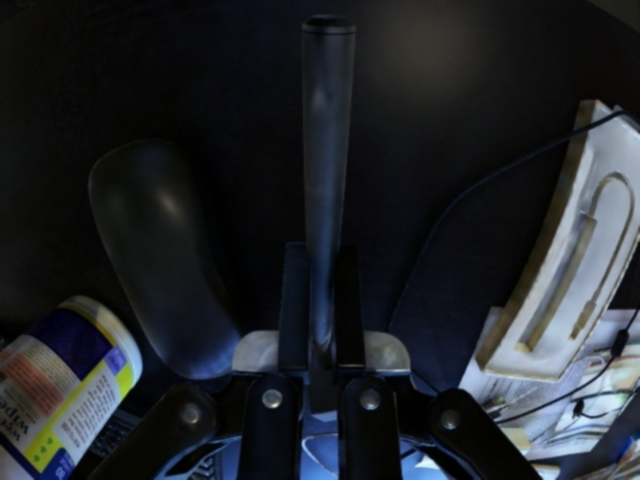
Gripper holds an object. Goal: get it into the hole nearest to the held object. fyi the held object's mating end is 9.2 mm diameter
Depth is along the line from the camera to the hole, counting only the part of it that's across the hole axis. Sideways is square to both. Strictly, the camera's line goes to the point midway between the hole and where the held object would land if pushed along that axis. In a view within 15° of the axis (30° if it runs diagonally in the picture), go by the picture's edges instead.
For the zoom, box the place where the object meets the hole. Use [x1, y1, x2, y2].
[270, 320, 370, 420]
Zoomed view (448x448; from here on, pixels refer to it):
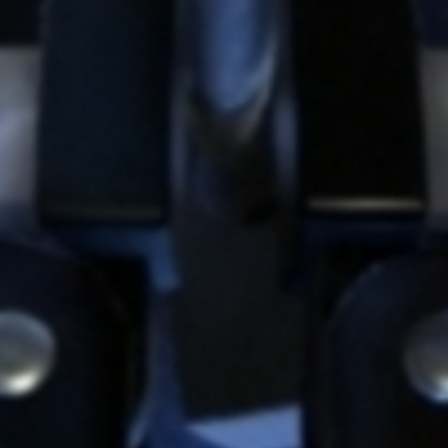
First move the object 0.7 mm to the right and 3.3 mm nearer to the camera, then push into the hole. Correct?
No. Tilt the object's tail end 10.8° to the left, pivoting on its leading end. Then make that move, and guide it straight in.
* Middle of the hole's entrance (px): (245, 175)
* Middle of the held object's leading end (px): (222, 145)
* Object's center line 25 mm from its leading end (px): (225, 43)
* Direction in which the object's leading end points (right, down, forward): [-0.01, 0.68, 0.74]
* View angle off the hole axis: 17.4°
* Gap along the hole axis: 2.8 mm
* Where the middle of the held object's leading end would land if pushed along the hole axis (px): (226, 153)
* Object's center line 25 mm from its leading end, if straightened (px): (180, 68)
